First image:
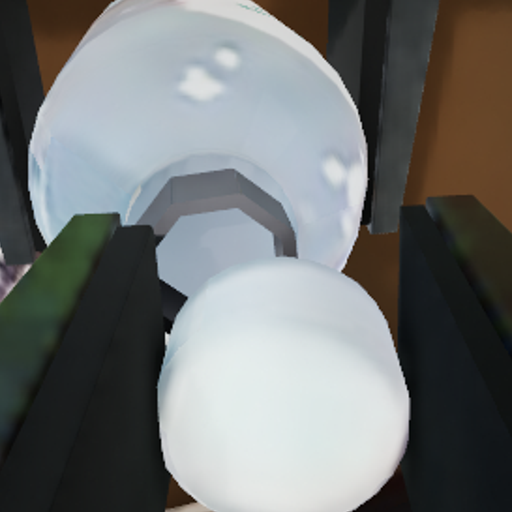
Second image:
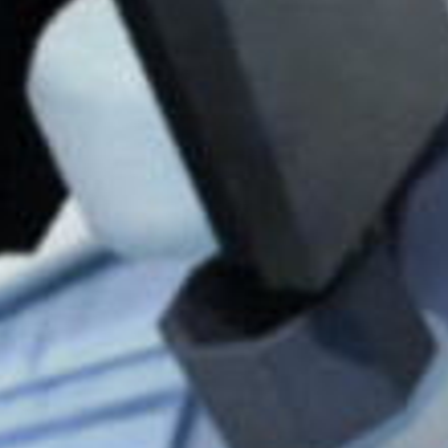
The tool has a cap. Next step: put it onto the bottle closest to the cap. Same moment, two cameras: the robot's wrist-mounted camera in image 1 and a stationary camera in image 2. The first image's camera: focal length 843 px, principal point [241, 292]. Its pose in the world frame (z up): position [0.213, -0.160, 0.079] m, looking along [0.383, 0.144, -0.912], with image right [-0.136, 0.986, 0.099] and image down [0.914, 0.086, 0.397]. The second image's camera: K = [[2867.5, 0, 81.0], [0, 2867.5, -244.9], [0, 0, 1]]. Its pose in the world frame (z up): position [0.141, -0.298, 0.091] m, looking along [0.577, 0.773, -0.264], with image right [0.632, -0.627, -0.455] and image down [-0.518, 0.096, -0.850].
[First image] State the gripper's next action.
Tilt the cap's tail end 7 degrees right and 2 degrees away from the camera, pivoting on its leading end. Move the cap 3.8 mm left and 8.1 mm toward the camera. Then slide it straight on.
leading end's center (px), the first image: [279, 362]
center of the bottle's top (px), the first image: [218, 276]
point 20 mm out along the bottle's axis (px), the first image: [237, 376]
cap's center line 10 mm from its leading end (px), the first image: [281, 417]
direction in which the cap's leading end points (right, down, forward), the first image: [0.03, -0.39, 0.92]
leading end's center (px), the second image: [227, 163]
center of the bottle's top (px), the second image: [267, 280]
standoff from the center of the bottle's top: 5.1 mm
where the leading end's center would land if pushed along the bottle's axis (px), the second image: [259, 221]
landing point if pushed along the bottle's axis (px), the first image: [272, 339]
